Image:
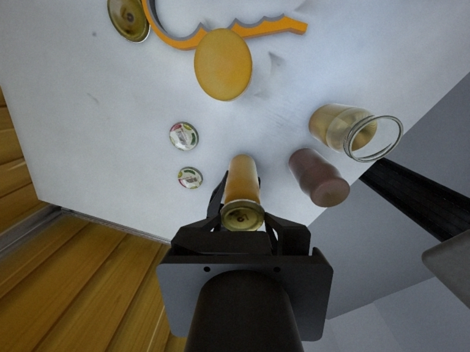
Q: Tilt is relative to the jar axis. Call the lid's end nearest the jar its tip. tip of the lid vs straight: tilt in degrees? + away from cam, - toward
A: -4°

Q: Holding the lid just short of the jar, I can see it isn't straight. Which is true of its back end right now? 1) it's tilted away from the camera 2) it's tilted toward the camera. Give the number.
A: 1
